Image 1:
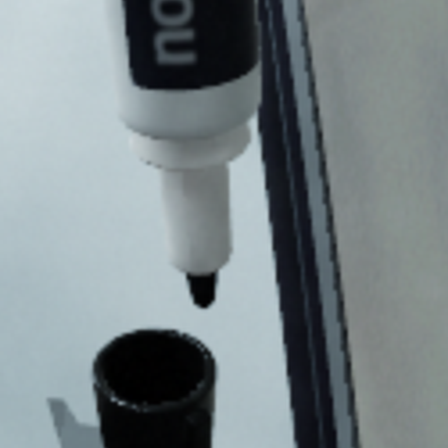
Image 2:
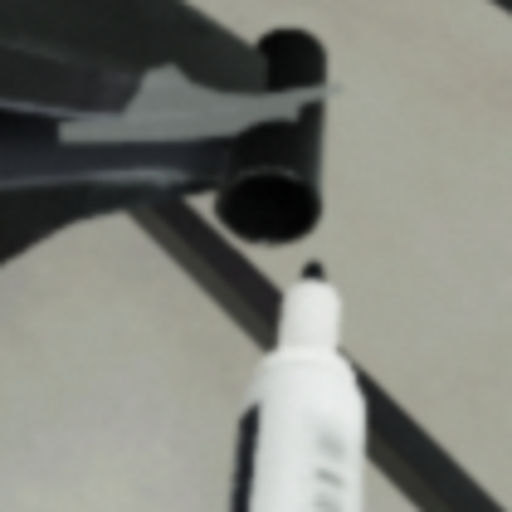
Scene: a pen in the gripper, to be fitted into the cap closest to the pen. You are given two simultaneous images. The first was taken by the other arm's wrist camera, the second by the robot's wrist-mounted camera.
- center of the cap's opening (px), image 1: [154, 366]
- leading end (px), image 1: [204, 306]
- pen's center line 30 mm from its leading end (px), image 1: [186, 76]
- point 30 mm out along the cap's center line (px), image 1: [147, 132]
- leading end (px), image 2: [314, 263]
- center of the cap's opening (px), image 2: [268, 209]
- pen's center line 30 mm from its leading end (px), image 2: [301, 424]
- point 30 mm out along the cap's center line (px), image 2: [248, 378]
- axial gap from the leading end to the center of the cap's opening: 3 mm
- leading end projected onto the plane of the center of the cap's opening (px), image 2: [315, 249]
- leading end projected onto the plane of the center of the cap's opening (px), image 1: [204, 324]
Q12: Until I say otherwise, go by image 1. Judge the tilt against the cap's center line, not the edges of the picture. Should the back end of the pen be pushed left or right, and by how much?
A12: Right, 4°
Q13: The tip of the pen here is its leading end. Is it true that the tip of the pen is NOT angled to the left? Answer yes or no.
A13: yes
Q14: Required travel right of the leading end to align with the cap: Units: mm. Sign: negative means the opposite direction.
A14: -6
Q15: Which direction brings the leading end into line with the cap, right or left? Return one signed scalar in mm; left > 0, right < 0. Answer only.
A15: 6
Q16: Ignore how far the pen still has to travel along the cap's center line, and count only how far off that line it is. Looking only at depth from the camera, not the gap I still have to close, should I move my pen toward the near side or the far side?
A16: Toward the near side.
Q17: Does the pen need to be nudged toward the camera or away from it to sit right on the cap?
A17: Toward it
